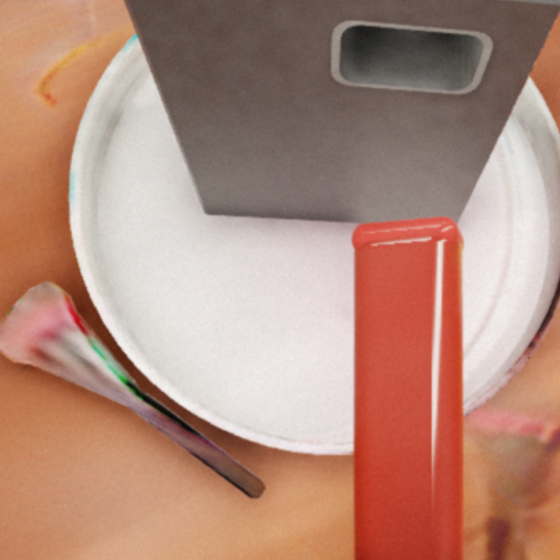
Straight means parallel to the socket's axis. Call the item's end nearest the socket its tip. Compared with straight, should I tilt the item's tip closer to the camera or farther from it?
Farther from the camera.

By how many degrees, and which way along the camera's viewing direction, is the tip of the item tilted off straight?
2° toward the camera

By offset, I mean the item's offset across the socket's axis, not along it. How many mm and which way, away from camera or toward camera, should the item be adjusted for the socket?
5 mm toward the camera.

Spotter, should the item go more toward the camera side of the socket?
Yes

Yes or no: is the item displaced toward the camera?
No

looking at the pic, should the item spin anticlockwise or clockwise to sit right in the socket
clockwise

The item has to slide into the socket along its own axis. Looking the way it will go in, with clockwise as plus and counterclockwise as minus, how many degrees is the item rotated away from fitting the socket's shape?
-21°

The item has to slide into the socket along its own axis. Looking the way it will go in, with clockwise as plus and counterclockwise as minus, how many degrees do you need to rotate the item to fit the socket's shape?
+21°
